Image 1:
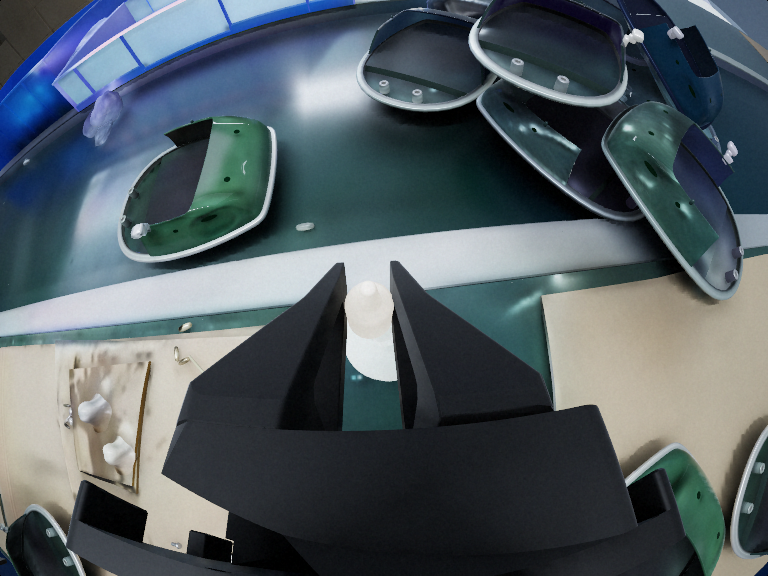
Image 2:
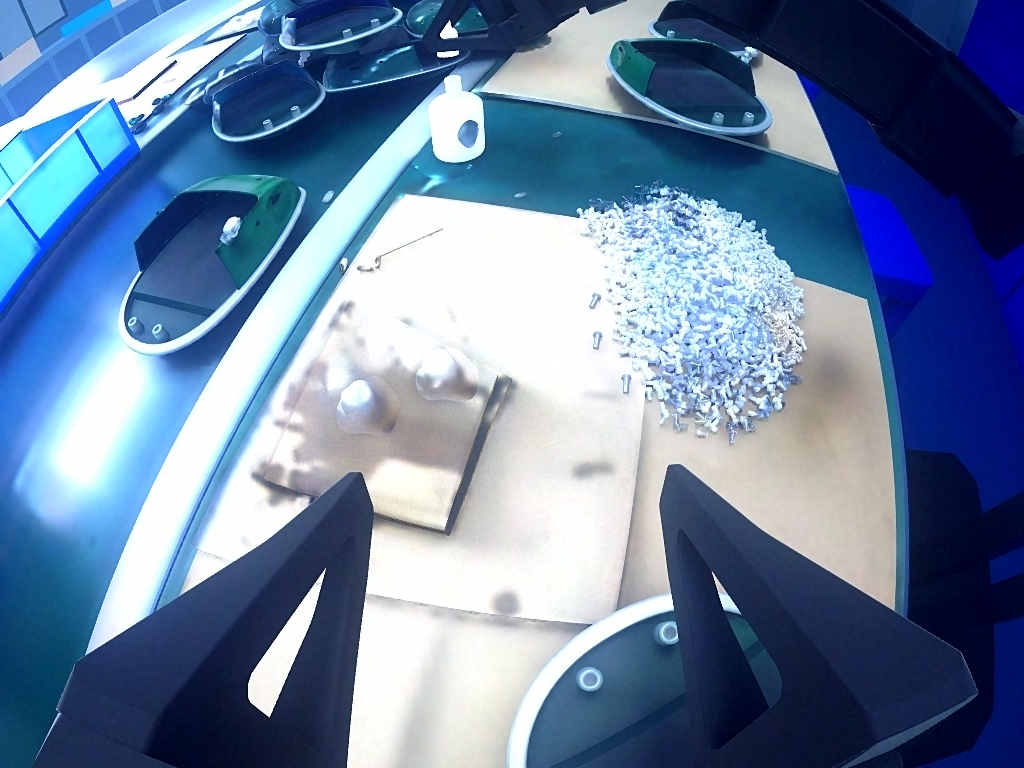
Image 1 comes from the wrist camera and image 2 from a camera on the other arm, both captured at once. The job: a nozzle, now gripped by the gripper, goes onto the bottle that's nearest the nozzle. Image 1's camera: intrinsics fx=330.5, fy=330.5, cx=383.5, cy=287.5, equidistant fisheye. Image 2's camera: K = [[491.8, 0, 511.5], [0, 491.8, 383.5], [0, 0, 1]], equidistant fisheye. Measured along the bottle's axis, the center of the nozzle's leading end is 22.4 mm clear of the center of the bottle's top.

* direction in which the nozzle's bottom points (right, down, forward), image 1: [0.00, 0.32, 0.95]
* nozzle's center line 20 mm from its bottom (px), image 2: (445, 31)
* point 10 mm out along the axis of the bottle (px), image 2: (451, 67)
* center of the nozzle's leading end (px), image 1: (369, 317)

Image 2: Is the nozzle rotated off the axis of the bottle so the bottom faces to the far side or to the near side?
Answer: near side
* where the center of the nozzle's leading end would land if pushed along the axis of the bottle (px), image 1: (376, 327)
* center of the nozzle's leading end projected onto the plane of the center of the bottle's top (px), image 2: (450, 79)
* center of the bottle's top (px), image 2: (452, 78)
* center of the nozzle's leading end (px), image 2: (448, 54)

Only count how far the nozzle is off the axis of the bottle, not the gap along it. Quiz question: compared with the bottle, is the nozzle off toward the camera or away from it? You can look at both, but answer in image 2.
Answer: Toward it

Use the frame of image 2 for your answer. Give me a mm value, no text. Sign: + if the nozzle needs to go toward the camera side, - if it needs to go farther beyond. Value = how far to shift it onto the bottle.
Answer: -2.0
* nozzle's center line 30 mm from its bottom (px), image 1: (365, 292)
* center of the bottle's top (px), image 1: (381, 328)
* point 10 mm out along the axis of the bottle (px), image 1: (379, 323)
